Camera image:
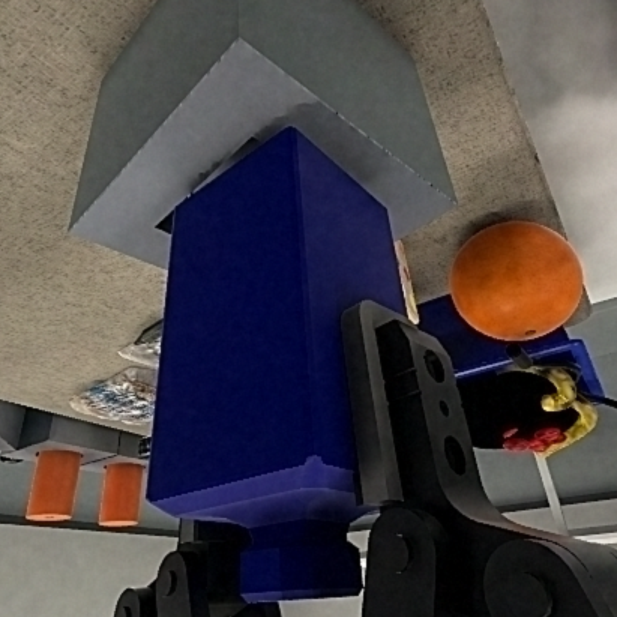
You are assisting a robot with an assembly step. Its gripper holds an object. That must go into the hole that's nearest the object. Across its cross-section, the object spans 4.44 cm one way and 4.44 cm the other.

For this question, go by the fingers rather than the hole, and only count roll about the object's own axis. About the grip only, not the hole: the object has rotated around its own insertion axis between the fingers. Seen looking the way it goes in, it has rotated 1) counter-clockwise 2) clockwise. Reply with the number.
2
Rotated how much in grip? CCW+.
-6°
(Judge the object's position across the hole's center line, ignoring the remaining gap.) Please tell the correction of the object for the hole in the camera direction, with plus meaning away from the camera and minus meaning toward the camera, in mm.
+13.6 mm
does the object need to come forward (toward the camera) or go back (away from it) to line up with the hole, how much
back, 13.6 mm
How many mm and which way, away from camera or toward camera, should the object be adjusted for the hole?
13.6 mm away from the camera.
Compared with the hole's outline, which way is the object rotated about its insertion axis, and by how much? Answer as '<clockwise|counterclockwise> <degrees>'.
clockwise 6
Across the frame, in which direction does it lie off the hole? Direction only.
right
